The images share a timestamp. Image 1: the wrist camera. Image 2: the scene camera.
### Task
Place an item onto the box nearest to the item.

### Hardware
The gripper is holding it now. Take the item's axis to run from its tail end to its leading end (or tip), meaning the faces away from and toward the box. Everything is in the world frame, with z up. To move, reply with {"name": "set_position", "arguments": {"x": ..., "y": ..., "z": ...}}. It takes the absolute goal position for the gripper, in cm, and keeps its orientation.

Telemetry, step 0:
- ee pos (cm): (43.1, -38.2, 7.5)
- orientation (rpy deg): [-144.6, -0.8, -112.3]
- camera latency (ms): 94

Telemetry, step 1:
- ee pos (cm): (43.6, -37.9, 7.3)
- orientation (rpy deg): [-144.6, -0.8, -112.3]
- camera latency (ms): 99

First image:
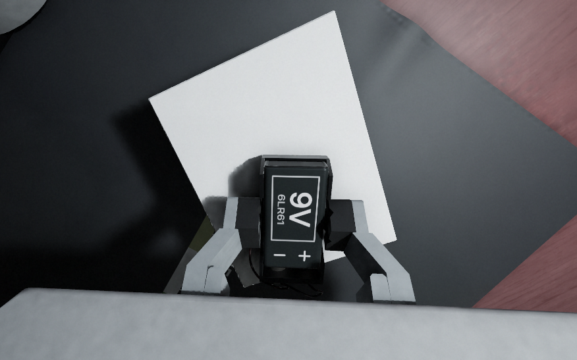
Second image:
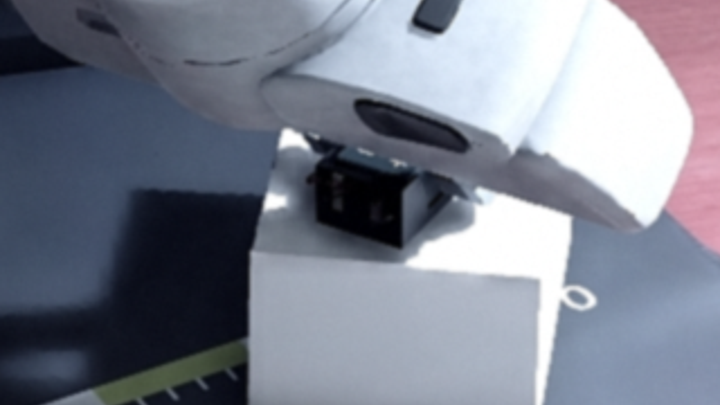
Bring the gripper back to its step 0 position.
{"name": "set_position", "arguments": {"x": 43.1, "y": -38.2, "z": 7.5}}

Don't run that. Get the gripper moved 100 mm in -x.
{"name": "set_position", "arguments": {"x": 33.6, "y": -37.9, "z": 7.3}}
